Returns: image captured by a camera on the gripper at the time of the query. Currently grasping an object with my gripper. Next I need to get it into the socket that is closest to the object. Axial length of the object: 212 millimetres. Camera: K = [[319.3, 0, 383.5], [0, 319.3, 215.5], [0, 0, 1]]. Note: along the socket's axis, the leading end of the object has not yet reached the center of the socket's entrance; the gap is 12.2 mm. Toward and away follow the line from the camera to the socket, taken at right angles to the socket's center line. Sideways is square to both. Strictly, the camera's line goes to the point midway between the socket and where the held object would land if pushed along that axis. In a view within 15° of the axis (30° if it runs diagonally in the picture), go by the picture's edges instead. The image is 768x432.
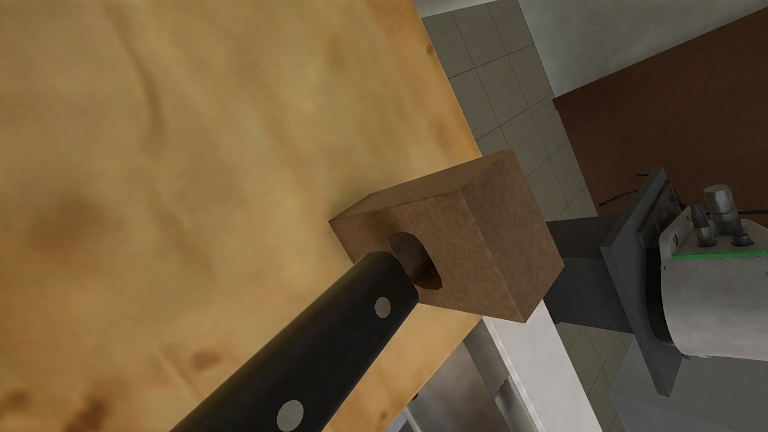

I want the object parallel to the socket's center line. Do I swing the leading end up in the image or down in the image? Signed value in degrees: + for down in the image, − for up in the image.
5
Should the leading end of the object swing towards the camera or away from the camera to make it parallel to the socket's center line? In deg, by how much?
12 deg towards
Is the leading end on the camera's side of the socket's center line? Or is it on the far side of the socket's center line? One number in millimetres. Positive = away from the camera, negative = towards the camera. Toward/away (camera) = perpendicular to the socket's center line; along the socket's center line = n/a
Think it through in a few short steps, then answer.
Leading end at (390, 278), socket at (414, 261)
Gap along the axis ≈ 12.2 mm
Pushed straight in, it lands at (410, 260)
Its miss has a component of 2.3 px away from the camera
Scale that way ≈ 1.21 px/mm
Offset = 2.3 / 1.21 = 1.9 mm
=> 1.9
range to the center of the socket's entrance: 13.2 cm
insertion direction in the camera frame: [0.70, -0.50, 0.51]
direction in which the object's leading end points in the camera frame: [0.55, -0.47, 0.69]
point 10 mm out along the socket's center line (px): (398, 276)
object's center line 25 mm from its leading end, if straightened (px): (342, 320)
